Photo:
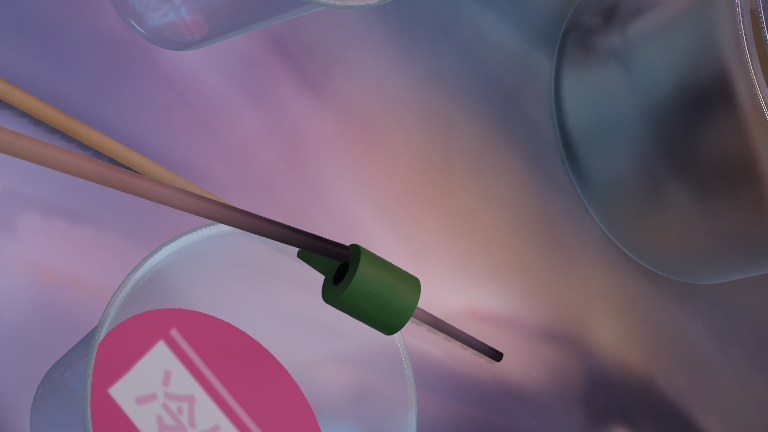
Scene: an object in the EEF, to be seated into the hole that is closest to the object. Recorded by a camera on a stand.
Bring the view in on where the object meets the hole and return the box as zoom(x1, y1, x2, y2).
zoom(250, 160, 410, 320)
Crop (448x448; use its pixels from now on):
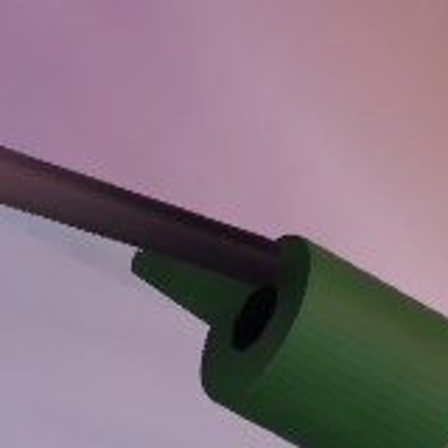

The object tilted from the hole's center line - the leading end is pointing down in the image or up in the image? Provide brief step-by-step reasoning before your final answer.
Leading end at (264,262)
20 mm back along its center line: (87,203)
If it were straight, that would be at (84,162)
The difference has a component of 34.7 px down in the image
At about 11.3 px/mm, that's 34.7 / 11.3 = 3.1 mm
Its rear end leans asin(3.1 / 20) = 9° that way, so its leading end points up in the image
Final answer: Up

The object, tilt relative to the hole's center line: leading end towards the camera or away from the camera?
Away
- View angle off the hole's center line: 66°
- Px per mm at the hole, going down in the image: 10.9
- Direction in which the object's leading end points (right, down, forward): [0.76, 0.28, 0.58]
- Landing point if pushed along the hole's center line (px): (280,271)
